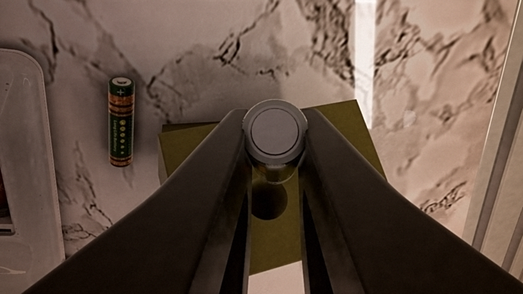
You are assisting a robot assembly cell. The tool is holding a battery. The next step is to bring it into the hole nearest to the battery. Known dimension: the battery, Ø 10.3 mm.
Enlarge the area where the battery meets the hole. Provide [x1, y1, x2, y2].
[200, 60, 400, 260]
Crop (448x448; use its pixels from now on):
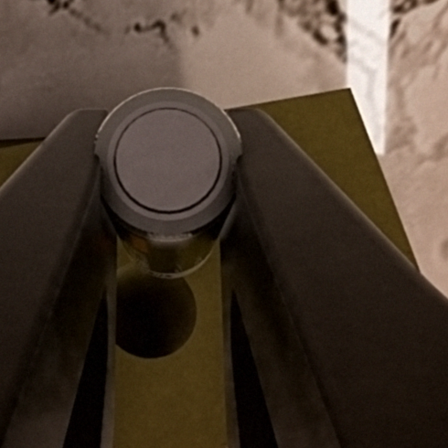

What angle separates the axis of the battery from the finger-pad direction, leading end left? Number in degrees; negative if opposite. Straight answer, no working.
0

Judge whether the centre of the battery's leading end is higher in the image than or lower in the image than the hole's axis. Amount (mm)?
higher, 3 mm

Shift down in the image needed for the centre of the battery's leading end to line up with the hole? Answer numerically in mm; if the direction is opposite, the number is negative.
3

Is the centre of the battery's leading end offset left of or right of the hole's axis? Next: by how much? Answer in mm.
left, 3 mm

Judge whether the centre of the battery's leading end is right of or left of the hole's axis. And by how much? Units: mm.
left, 3 mm

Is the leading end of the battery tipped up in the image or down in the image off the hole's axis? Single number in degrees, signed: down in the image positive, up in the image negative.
-12

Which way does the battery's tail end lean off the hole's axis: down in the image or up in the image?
down

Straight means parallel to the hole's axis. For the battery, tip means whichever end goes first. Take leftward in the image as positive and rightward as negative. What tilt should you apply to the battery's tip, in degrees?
15°

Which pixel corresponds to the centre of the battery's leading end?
(168, 233)

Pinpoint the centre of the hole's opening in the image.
(148, 308)

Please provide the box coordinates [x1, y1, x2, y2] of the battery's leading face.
[122, 187, 214, 279]

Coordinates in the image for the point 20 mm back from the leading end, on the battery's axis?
(168, 207)

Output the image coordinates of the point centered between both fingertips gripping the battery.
(167, 170)

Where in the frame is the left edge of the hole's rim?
(99, 305)

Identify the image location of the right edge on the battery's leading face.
(214, 235)

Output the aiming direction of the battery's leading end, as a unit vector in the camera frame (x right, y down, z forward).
[0.03, 0.16, 0.99]

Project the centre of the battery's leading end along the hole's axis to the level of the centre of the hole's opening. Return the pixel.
(125, 285)

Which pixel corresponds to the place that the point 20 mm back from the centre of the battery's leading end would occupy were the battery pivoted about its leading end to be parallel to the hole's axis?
(224, 165)
